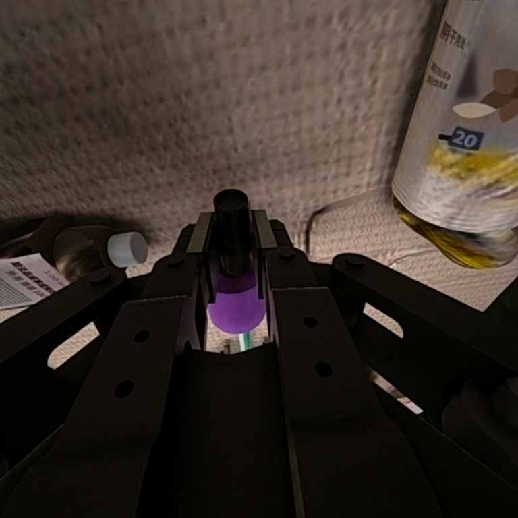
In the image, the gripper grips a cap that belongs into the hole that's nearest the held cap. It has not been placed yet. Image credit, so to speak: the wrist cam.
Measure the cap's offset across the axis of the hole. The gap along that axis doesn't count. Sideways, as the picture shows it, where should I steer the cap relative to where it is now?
Further left
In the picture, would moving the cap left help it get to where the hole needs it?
Yes
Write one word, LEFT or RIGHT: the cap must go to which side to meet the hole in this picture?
LEFT
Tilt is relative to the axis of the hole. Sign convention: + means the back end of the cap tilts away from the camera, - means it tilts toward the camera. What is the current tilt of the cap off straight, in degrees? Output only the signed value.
-9
